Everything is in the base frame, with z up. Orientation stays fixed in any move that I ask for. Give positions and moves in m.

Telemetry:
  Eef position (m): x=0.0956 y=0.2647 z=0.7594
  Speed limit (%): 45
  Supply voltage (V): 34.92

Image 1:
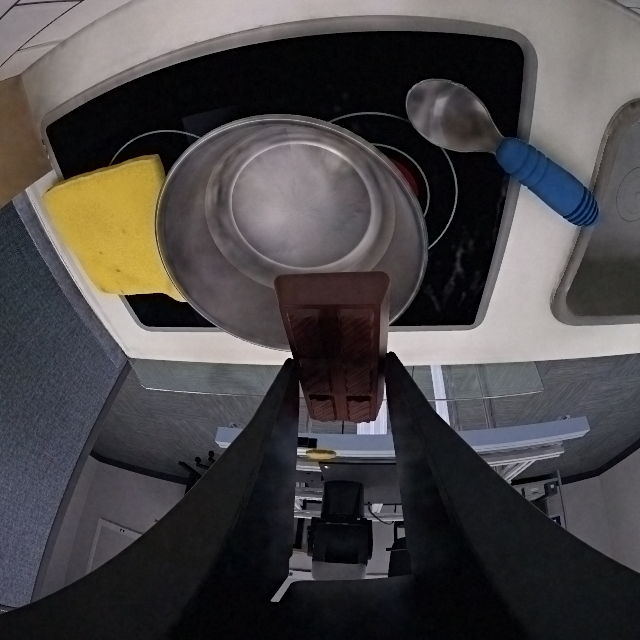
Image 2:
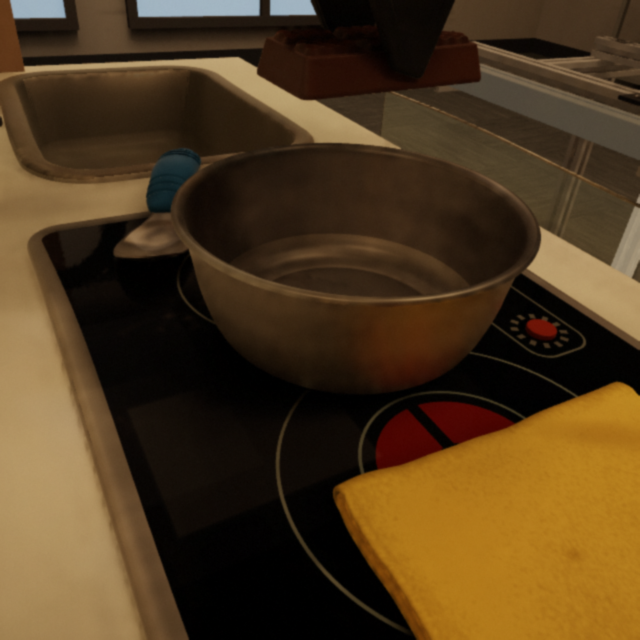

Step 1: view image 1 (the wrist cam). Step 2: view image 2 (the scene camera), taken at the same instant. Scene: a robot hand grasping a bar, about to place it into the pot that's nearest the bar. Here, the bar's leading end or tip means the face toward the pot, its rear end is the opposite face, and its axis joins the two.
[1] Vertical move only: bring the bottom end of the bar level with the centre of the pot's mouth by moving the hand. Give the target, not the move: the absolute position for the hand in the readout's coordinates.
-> x=0.0956 y=0.2647 z=0.7262

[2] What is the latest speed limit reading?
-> 45%
